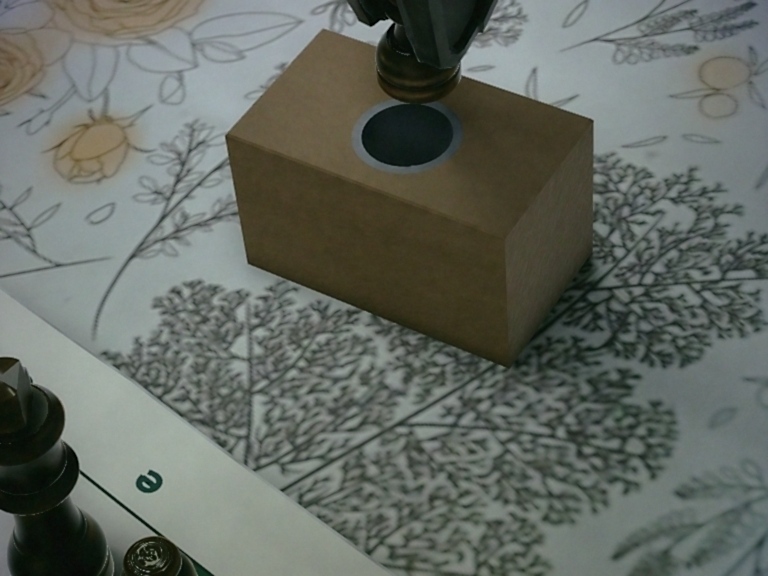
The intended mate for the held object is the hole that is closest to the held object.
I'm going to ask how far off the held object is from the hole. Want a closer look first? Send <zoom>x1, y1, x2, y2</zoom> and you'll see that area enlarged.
<zoom>350, 20, 530, 200</zoom>
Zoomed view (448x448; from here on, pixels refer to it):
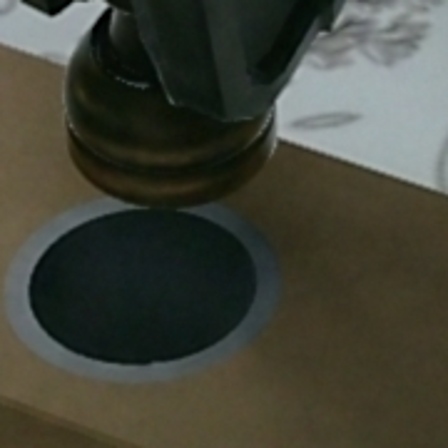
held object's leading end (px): (170, 133)
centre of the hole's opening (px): (142, 285)
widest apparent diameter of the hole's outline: 230 px
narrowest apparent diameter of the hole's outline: 156 px
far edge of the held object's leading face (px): (164, 57)
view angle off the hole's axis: 47°
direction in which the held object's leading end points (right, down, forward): [0.04, 0.61, 0.79]
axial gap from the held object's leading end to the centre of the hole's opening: 9 mm
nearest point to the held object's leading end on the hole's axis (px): (135, 202)
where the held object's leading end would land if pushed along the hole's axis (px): (177, 217)

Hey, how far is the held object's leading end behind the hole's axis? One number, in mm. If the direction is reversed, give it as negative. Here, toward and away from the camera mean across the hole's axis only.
7

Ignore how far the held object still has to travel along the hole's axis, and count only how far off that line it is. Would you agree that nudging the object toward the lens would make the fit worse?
No

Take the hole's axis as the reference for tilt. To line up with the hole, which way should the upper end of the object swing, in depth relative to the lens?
Away from the lens

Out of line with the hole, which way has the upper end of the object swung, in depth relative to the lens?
Toward the lens

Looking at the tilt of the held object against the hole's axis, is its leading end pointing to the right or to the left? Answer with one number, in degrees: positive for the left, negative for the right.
1
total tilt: 5°
